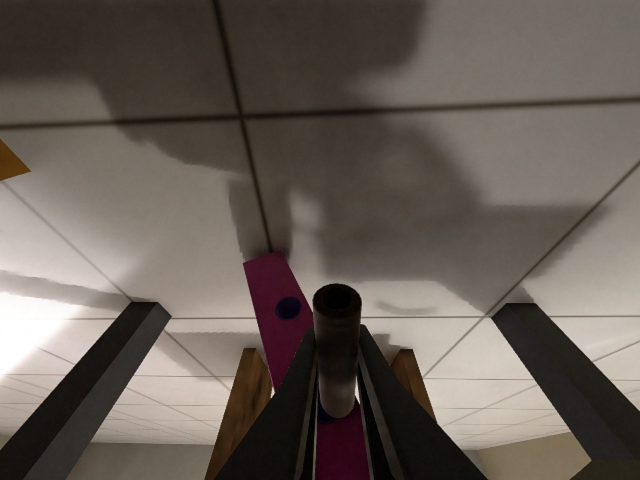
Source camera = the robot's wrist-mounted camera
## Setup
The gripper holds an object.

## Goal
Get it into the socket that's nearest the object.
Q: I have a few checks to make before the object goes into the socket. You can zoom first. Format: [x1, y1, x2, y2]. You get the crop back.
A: [260, 300, 430, 470]
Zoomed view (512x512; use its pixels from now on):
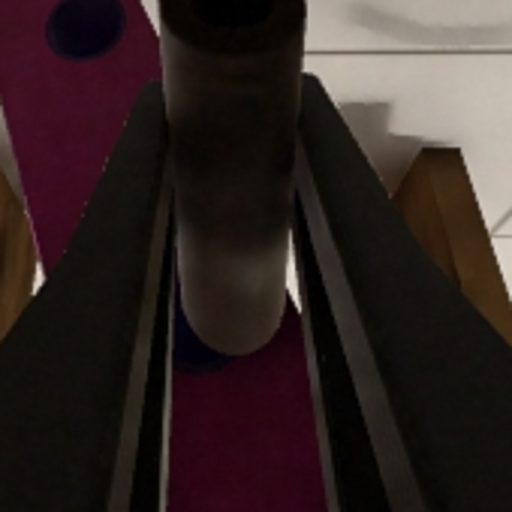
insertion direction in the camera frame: [0.04, 0.78, 0.63]
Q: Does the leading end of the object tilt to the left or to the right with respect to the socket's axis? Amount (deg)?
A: 0 deg
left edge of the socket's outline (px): (146, 296)
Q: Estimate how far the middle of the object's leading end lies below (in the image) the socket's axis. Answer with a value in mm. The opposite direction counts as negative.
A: 1.2
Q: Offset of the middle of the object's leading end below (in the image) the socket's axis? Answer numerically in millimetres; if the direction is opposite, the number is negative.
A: 1.2
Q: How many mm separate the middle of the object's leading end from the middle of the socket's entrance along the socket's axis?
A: Can't tell exactly from nearly end-on: probably 1 to 17 mm. A look from the side would help.
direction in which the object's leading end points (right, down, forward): [0.04, 0.89, 0.46]
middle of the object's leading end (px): (232, 292)
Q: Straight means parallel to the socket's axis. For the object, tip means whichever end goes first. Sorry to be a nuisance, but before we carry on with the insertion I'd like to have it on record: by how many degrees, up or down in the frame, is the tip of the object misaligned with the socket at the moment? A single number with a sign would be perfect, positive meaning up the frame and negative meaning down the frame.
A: -12°
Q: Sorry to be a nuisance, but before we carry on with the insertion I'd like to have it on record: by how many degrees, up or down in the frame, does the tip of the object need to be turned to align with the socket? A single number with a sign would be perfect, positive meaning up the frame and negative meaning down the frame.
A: +12°
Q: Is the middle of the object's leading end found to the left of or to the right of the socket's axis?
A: right
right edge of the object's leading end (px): (284, 291)
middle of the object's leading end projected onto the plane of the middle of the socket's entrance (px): (232, 303)
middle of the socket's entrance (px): (196, 296)
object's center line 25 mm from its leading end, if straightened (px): (234, 251)
